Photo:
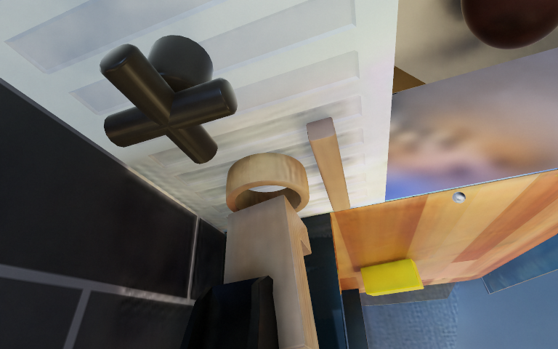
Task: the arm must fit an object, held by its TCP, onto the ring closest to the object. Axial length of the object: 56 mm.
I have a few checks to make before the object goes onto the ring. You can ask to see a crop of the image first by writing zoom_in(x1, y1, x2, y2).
zoom_in(120, 109, 360, 349)
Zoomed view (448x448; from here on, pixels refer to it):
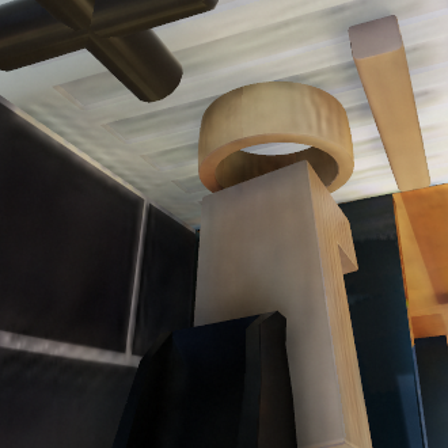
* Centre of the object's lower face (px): (279, 209)
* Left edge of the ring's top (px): (198, 177)
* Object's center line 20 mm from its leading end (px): (284, 281)
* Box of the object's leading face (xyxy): [201, 157, 349, 250]
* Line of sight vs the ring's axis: 62.4°
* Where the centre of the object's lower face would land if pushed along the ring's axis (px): (278, 183)
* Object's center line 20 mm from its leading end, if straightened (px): (282, 288)
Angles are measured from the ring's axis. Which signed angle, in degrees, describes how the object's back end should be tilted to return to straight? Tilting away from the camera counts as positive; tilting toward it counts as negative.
+12.2°
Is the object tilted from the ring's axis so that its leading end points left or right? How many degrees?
1.4° left
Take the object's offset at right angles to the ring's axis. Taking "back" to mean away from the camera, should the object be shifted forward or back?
forward
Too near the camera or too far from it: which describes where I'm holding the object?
Too far from it.
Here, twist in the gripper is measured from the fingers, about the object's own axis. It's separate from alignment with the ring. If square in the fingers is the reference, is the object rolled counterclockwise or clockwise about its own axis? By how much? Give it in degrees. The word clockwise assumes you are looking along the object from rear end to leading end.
0.2° counterclockwise
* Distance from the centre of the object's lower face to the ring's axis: 0.0057 m
